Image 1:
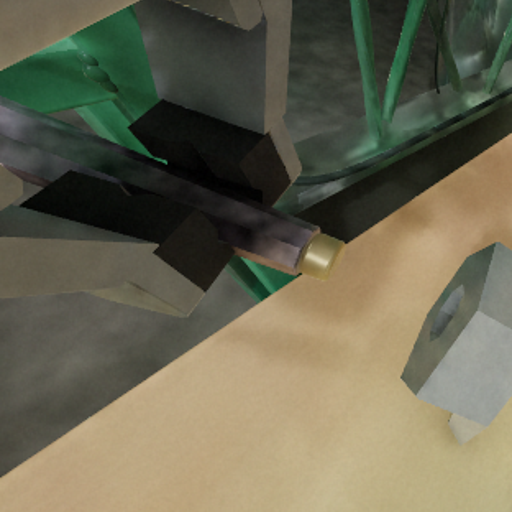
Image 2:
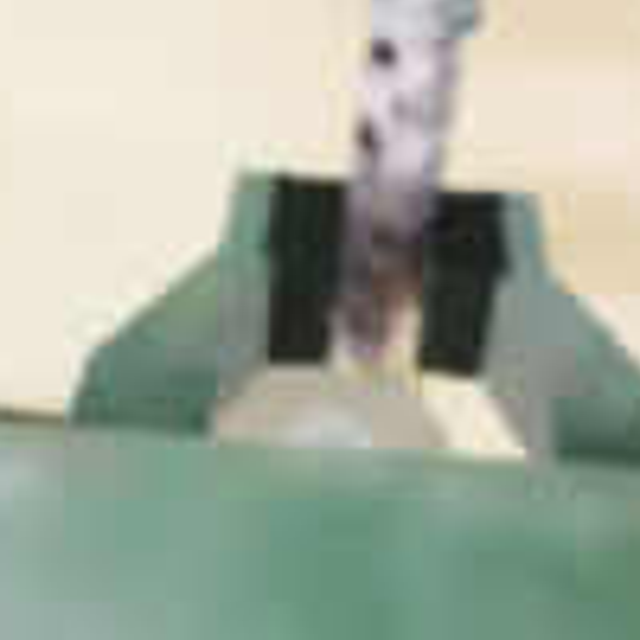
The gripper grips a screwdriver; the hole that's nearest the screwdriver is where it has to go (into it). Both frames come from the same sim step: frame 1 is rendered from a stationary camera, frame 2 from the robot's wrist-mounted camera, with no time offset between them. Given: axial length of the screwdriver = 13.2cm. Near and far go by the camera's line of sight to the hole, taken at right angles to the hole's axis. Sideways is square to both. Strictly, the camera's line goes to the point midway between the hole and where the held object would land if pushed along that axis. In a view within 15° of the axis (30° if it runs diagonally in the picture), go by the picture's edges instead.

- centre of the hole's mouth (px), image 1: (446, 312)
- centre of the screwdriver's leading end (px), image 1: (337, 262)
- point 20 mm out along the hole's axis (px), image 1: (367, 270)
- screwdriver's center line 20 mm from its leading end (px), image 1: (235, 223)
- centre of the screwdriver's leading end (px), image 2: (364, 349)
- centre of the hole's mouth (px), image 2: (325, 459)
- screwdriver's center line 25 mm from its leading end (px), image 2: (381, 251)
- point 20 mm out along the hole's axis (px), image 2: (347, 412)
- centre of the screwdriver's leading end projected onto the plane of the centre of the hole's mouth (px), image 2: (334, 417)
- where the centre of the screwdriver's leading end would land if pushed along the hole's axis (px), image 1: (438, 315)
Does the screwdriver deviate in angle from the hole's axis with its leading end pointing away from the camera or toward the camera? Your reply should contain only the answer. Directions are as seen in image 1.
toward
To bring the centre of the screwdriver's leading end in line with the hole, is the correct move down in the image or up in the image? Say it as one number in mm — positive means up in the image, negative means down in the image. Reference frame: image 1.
1.7
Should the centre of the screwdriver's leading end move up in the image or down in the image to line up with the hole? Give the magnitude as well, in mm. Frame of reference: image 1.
1.7 mm up
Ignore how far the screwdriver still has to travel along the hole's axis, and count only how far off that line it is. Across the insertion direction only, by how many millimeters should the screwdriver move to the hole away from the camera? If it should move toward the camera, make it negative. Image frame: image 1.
-6.5 mm
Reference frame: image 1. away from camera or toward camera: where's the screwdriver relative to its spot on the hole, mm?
away from camera, 6.5 mm
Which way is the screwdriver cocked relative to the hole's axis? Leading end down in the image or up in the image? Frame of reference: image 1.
up
